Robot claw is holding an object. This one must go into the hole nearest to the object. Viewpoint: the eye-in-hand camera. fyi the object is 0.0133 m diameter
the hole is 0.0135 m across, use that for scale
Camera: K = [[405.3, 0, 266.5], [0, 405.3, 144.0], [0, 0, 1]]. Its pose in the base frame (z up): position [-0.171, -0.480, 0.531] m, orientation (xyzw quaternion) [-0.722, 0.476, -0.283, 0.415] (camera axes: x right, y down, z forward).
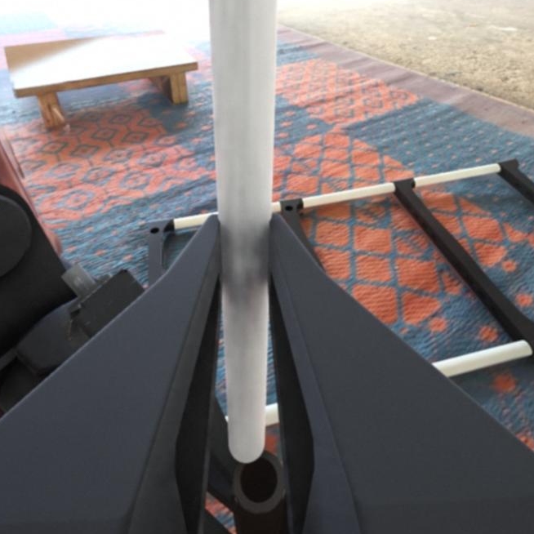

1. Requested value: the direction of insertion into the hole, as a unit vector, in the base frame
[0.00, 0.00, -1.00]
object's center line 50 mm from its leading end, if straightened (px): [245, 361]
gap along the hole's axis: 6.4 mm
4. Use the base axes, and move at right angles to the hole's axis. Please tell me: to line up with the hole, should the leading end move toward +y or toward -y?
-y
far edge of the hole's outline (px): [258, 457]
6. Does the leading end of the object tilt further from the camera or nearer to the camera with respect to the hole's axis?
nearer
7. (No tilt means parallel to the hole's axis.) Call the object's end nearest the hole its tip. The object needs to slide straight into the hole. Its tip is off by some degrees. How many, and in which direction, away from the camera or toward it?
2 degrees, toward the camera.
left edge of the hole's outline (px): [240, 480]
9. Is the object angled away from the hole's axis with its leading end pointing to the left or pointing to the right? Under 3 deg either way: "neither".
neither
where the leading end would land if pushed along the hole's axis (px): [246, 450]
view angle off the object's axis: 26 deg
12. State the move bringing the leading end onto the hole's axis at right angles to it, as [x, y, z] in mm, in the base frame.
[-6.5, -7.9, 0.0]
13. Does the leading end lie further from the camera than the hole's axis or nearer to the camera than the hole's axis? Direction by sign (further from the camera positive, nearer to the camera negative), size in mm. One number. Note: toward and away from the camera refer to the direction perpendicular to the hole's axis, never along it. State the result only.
9.2
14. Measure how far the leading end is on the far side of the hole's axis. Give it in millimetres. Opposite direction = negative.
9.2
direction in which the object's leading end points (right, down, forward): [-0.02, 0.88, 0.47]
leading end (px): [246, 442]
